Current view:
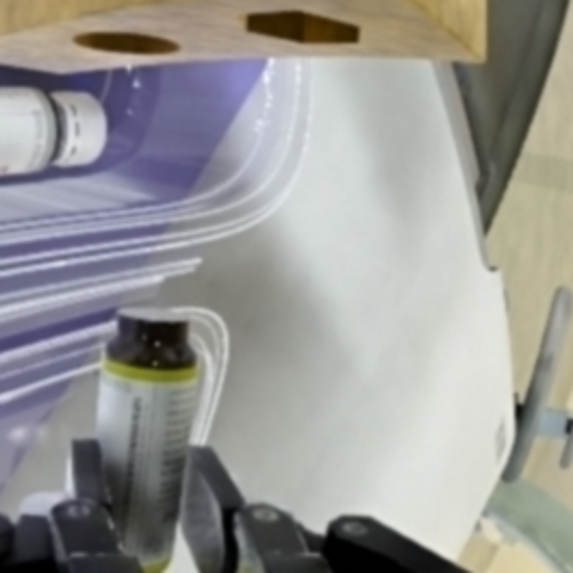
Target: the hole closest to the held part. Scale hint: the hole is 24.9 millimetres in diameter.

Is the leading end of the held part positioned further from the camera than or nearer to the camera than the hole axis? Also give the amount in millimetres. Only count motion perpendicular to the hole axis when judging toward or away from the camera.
Unclear from this view: somewhere between 4.0 mm nearer and 7.0 mm further. A closer look or another angle would help.
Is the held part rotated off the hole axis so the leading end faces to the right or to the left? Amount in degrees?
1.2° left
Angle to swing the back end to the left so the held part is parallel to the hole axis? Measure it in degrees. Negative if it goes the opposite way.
+1.2
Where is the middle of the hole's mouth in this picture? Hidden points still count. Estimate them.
(126, 43)
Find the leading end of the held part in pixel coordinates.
(154, 314)
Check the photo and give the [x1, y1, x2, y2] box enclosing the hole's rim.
[71, 31, 181, 54]
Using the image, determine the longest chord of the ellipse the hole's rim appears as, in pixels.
110
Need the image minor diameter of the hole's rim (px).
21
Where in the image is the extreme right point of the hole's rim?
(181, 48)
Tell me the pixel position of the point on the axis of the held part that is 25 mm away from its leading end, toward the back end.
(145, 411)
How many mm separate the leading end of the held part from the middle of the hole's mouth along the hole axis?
63.8 mm
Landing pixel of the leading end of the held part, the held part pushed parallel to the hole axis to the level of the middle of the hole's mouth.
(175, 51)
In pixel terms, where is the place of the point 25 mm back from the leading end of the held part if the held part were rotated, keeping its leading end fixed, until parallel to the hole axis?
(143, 410)
